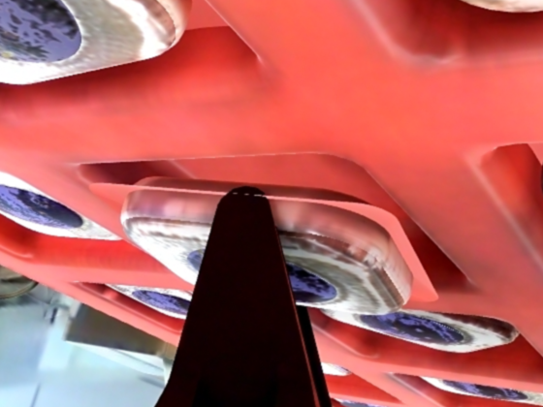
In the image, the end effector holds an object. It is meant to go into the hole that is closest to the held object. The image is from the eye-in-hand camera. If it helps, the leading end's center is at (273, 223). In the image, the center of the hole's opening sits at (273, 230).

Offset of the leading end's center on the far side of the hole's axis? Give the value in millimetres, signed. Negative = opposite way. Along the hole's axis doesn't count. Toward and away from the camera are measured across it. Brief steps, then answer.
Leading end at (273, 223), hole at (273, 230)
Gap along the axis ≈ 0.8 mm
Pushed straight in, it lands at (274, 218)
Its miss has a component of 11.6 px to the near side
Scale that way ≈ 1.73 px/mm
Offset = 11.6 / 1.73 = 6.7 mm
=> -6.7
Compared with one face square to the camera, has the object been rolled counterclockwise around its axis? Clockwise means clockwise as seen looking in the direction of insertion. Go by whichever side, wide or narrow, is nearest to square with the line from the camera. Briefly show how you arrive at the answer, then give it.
Across its leading end, its midline runs from (163, 212) to (402, 235)
Square to the camera, that would run from (149, 192) to (401, 254)
So it's rolled about 24° counterclockwise
=> Yes
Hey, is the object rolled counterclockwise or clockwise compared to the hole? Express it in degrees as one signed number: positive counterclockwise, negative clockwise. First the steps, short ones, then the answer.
Across its leading end, its midline runs from (163, 212) to (402, 235)
Matched to the hole, that would run from (175, 221) to (394, 225)
So it's rolled about 11° clockwise
=> -11
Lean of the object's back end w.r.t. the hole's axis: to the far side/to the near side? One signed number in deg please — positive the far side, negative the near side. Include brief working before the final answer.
Leading end at (273, 223)
10 mm back along its center line: (260, 277)
If it were straight, that would be at (260, 278)
The difference has a component of 0.2 px to the near side
At about 1.44 px/mm, that's 0.2 / 1.44 = 0.1 mm
Its back end leans asin(0.1 / 10) = 1° that way, so its leading end points to the far side
=> -1
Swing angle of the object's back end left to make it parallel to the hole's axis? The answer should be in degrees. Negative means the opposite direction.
0
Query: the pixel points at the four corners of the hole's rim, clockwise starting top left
(56, 166), (347, 154), (482, 292), (231, 274)
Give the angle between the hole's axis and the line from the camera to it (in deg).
72°
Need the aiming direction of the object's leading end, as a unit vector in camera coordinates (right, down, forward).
[0.25, -0.88, 0.40]
